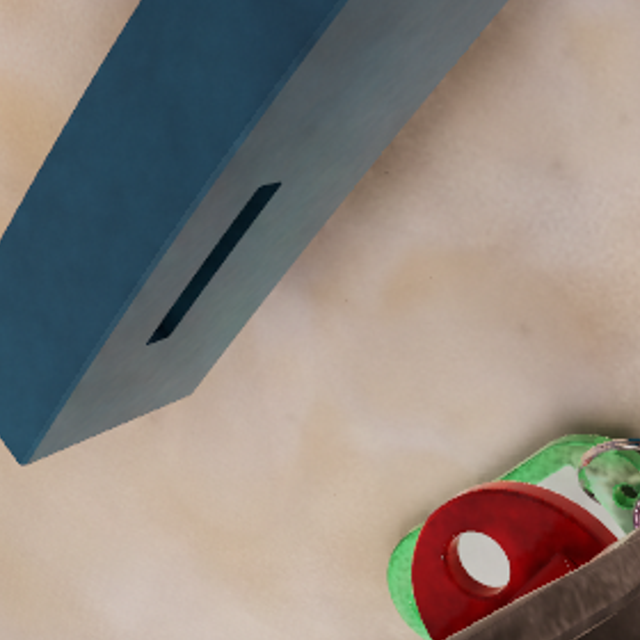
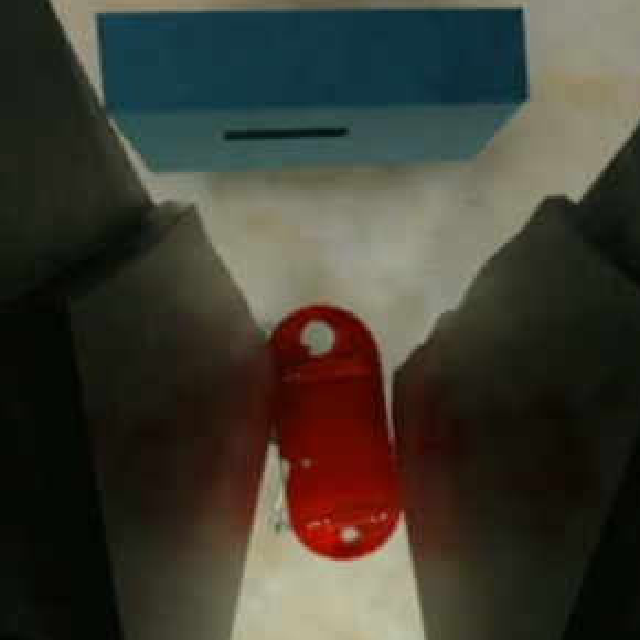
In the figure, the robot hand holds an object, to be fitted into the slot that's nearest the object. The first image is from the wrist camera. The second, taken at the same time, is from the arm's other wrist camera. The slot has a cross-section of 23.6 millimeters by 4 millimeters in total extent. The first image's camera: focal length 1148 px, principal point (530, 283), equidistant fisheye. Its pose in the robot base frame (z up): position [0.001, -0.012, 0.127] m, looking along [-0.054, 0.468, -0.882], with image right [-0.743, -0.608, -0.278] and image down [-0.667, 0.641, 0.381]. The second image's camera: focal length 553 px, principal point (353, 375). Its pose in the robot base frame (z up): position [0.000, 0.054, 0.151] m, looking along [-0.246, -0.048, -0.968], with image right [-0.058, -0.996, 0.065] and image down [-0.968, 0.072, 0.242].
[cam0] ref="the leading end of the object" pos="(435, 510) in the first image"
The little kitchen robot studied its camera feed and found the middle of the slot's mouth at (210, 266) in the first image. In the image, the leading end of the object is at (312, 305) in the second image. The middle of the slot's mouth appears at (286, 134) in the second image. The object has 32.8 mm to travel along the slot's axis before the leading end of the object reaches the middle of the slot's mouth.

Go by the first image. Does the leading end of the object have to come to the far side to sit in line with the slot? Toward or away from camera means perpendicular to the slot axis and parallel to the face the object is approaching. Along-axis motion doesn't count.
Yes
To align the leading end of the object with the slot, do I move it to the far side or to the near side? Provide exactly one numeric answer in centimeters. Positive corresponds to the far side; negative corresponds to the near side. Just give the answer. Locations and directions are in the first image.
0.24
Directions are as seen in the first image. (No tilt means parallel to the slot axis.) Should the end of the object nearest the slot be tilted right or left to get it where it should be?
right
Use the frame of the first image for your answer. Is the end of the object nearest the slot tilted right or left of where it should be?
left
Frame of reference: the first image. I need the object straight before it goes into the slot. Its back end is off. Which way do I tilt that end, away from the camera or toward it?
Away from the camera.
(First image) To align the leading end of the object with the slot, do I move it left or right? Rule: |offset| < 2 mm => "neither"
neither
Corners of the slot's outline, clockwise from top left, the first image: (259, 186), (284, 181), (169, 337), (144, 346)
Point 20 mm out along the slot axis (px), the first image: (338, 419)
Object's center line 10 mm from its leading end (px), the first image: (511, 587)
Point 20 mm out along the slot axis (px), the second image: (294, 239)
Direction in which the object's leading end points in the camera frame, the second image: [-0.16, -0.99, -0.02]
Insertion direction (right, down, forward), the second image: [-0.08, -1.00, -0.03]
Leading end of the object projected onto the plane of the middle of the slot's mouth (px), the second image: (298, 131)
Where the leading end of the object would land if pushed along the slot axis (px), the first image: (214, 252)
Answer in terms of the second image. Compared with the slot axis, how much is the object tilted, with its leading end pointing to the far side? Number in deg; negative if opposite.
1.1
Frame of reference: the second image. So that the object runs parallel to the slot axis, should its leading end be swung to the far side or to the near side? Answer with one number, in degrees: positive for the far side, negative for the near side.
-1.1
